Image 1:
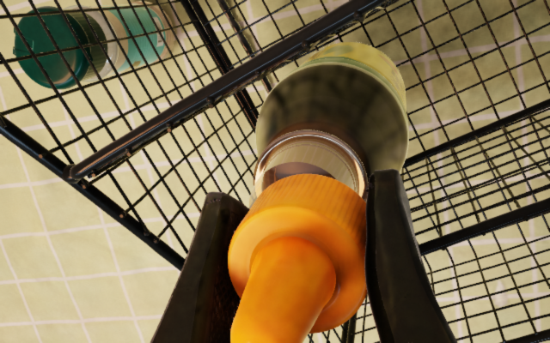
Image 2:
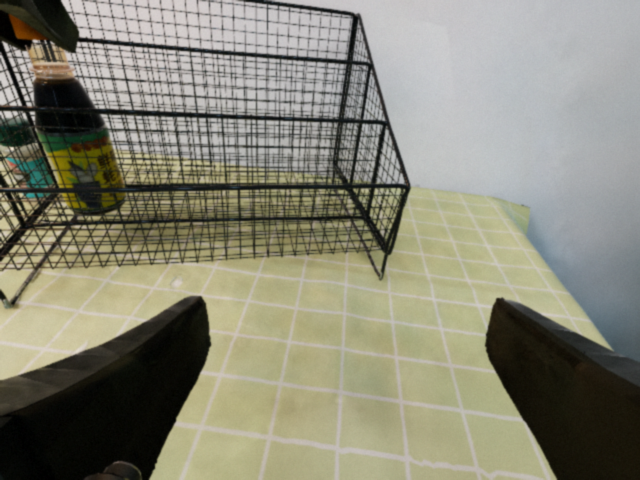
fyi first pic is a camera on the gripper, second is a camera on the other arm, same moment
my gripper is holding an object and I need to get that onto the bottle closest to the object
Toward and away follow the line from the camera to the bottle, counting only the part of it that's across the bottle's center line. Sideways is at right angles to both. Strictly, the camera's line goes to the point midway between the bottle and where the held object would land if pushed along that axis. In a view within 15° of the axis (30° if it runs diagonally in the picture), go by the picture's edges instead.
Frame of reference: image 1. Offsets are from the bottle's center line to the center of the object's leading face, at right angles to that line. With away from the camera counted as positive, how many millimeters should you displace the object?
-2 mm
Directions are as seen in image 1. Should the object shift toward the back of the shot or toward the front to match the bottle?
Toward the front
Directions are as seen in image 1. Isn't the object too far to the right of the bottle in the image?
Yes
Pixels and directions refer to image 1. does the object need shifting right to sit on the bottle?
no
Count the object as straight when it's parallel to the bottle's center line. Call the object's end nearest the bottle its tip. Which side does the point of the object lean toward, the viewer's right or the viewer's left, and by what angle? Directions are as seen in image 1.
The viewer's right, 3°
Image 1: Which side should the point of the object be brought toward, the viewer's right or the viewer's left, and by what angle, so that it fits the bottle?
The viewer's left, 3°
